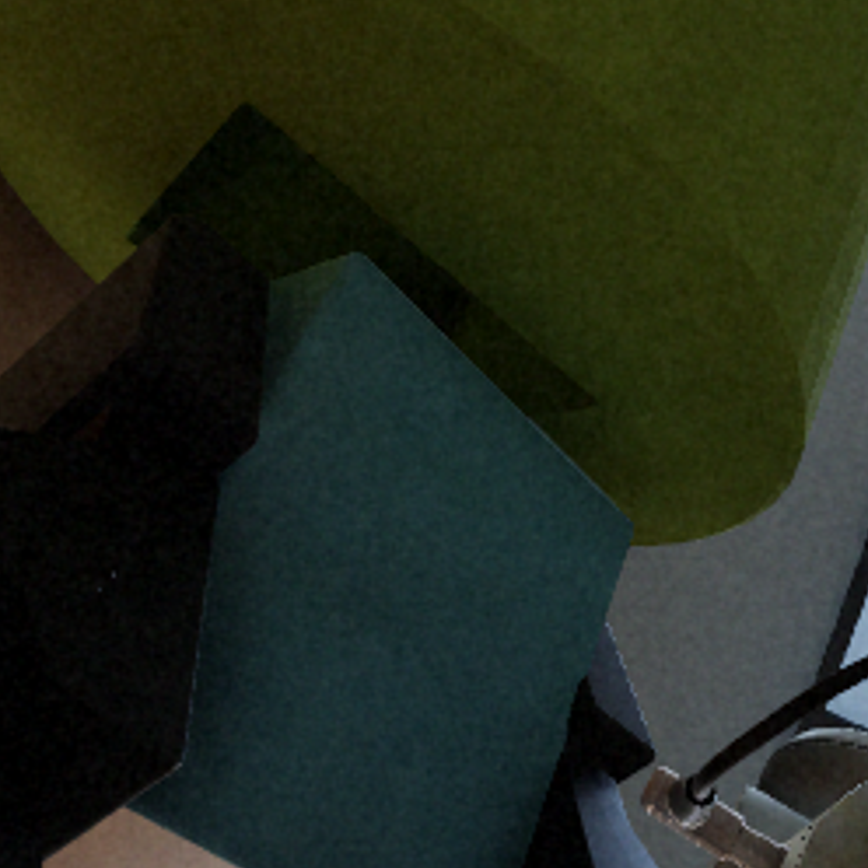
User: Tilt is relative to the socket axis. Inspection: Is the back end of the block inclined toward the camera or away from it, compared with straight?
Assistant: The back end is inclined 5.3° toward the camera.
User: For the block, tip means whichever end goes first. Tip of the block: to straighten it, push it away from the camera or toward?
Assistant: Toward
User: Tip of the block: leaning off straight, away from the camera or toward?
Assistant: Away
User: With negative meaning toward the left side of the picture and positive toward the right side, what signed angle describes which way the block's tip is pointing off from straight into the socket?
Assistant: -2.0°
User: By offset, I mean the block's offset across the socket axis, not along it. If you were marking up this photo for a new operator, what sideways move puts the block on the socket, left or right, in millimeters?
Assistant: Left, 6.8 mm
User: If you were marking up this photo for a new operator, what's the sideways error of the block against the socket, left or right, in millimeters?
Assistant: Right, 6.8 mm
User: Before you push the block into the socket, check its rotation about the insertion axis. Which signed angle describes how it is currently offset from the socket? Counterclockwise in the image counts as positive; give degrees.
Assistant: -9.0°
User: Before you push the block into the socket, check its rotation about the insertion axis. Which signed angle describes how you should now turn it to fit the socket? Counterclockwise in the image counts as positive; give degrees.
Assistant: +9.0°
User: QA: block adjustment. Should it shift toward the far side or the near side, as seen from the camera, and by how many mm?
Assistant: Near side, 2.0 mm
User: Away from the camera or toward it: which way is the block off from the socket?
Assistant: away
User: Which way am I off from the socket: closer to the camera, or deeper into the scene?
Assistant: Deeper into the scene.
